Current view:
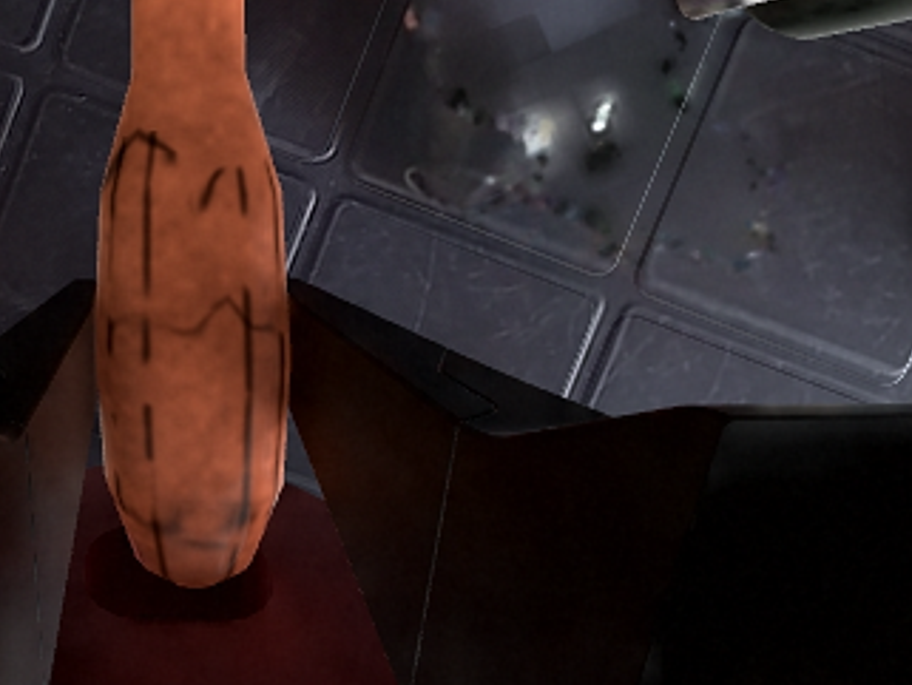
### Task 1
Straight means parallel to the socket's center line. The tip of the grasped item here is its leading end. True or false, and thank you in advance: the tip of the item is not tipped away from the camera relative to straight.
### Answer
False

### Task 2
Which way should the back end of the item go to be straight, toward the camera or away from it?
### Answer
Away from the camera, by 4°.

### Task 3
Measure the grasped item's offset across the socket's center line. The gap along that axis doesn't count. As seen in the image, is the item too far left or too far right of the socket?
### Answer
Too far right

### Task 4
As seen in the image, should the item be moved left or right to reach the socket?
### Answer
Left
